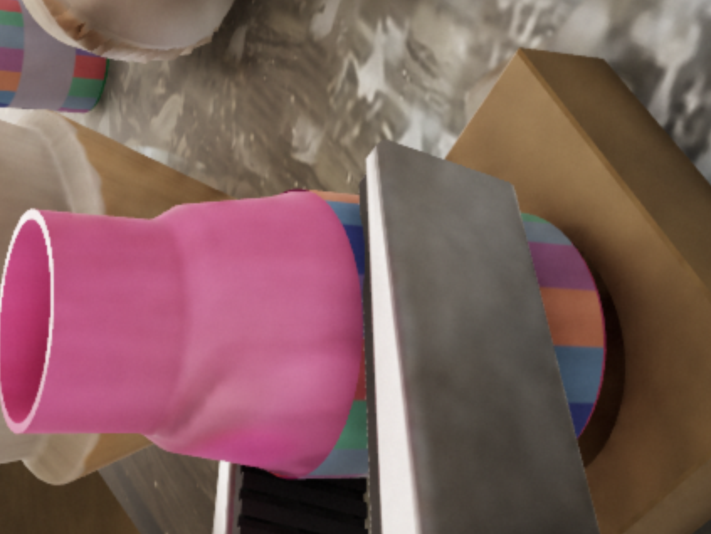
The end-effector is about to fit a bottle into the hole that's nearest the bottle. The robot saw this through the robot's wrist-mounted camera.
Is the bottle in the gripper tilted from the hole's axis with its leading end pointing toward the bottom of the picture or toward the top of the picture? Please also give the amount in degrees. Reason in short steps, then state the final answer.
Leading end at [518, 340]
50 mm back along its center line: [231, 328]
If it were straight, that would be at [242, 354]
The difference has a component of 26.6 px toward the top of the picture
At about 7.42 px/mm, that's 26.6 / 7.42 = 3.6 mm
Its back end leans asin(3.6 / 50) = 4° that way, so its leading end points toward the bottom of the picture
Final answer: down, 4 degrees

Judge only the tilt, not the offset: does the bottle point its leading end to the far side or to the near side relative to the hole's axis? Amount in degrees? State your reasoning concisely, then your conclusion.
Leading end at [518, 340]
50 mm back along its center line: [231, 328]
If it were straight, that would be at [242, 354]
The difference has a component of 11.5 px to the far side
At about 3.59 px/mm, that's 11.5 / 3.59 = 3.2 mm
Its back end leans asin(3.2 / 50) = 4° that way, so its leading end points to the near side
Final answer: near side, 4 degrees

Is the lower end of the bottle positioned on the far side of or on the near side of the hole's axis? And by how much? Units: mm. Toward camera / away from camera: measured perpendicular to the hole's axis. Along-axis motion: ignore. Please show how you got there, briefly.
Leading end at [518, 340], hole at [521, 352]
Gap along the axis ≈ 3.8 mm
Pushed straight in, it lands at [536, 340]
Its miss has a component of 16.6 px to the near side
Scale that way ≈ 4.5 px/mm
Offset = 16.6 / 4.5 = 3.7 mm
Final answer: near side, 3.7 mm
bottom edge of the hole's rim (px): [533, 484]
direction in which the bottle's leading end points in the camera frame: [0.90, 0.09, 0.42]
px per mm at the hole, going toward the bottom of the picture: 6.3
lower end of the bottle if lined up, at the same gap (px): [503, 353]
